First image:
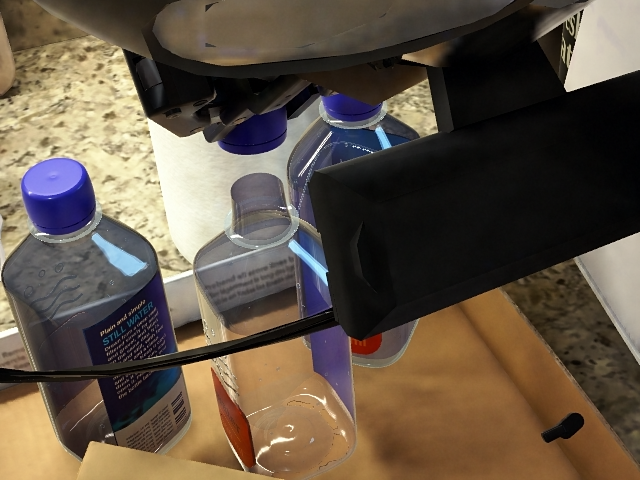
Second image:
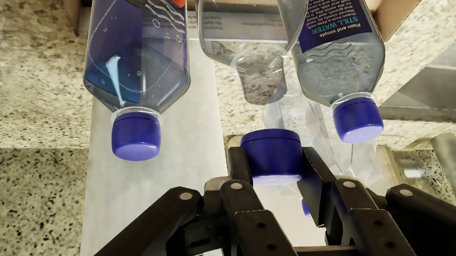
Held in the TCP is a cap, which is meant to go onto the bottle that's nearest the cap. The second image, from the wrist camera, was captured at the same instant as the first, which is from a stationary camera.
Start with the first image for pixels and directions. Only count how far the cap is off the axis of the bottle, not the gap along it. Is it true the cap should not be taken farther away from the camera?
Yes
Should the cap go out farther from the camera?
No
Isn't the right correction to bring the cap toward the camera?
Yes
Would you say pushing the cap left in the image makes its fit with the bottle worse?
No
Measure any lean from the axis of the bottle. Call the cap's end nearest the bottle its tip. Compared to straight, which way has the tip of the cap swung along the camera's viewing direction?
Toward the camera
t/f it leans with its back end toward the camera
false
